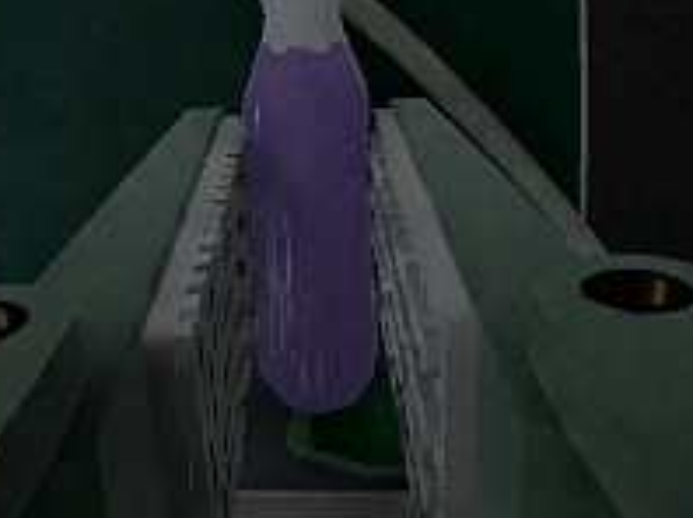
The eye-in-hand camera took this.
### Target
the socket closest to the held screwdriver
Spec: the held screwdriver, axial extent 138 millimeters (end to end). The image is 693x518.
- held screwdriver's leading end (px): (320, 392)
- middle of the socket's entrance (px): (386, 423)
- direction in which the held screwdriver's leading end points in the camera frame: [0.03, 0.88, 0.48]
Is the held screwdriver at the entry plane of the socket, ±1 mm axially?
yes
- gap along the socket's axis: 0.8 mm
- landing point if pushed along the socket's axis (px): (320, 397)
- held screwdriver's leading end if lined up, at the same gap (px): (385, 418)
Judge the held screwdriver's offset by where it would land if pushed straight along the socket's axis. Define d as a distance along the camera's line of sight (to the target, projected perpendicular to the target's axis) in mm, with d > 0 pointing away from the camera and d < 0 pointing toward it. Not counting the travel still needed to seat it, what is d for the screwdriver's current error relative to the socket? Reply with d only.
8.5
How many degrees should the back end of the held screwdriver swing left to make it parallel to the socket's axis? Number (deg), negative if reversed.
1
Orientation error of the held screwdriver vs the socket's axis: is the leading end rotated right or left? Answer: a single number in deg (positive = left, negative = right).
1
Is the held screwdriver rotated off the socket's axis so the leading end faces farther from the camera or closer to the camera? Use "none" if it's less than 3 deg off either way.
farther
